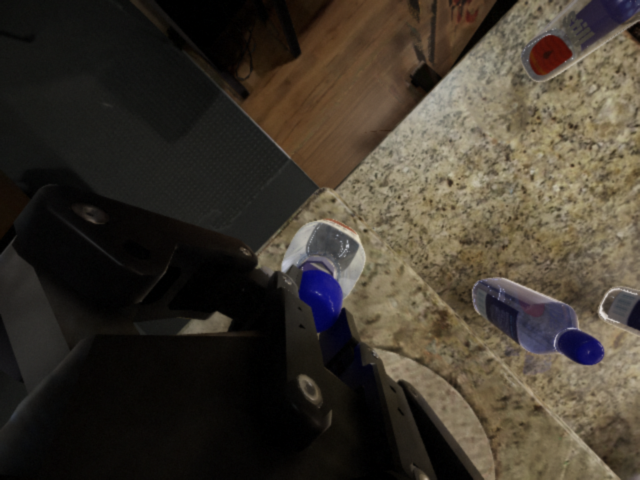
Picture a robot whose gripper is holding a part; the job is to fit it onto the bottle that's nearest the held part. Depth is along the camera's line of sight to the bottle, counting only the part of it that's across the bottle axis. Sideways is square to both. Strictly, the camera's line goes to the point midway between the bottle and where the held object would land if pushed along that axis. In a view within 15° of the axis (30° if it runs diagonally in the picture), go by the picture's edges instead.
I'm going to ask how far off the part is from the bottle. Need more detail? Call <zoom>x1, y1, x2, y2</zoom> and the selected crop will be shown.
<zoom>250, 240, 360, 350</zoom>
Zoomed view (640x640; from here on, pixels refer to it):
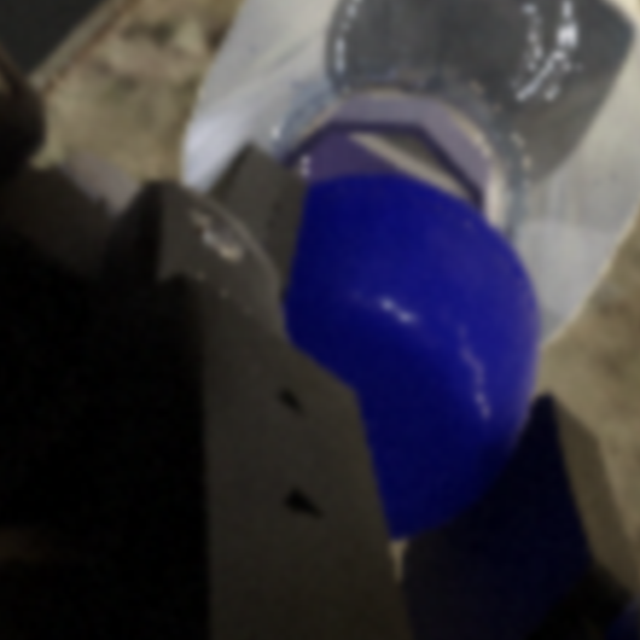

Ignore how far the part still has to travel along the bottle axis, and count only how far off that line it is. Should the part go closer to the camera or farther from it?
Closer

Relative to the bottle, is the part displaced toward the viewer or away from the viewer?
Away from the viewer

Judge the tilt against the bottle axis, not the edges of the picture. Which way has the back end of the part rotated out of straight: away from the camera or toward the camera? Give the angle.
Away from the camera, 15.8°

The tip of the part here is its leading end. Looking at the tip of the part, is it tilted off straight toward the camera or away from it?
Toward

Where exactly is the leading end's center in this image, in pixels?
(389, 303)

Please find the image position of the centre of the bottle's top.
(370, 232)

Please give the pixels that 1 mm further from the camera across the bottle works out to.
8.8

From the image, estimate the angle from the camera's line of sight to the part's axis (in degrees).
35.0

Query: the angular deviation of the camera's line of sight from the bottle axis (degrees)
17.1

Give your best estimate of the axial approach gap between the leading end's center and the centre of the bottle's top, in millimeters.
13.1
